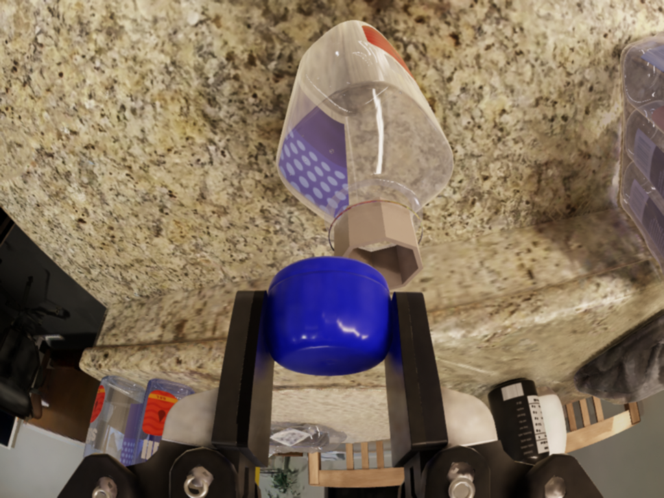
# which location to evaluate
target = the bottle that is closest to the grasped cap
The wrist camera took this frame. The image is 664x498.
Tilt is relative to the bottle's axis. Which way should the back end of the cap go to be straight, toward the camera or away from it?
Toward the camera, by 4°.
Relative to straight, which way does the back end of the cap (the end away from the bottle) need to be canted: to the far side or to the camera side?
Camera side
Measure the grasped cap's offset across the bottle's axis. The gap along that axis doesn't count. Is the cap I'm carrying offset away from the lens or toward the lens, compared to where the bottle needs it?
It's offset toward the lens.
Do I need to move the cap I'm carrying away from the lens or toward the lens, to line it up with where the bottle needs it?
I need to move it away from the lens.
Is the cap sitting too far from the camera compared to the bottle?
No
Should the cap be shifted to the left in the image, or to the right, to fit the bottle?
It should be shifted to the right.
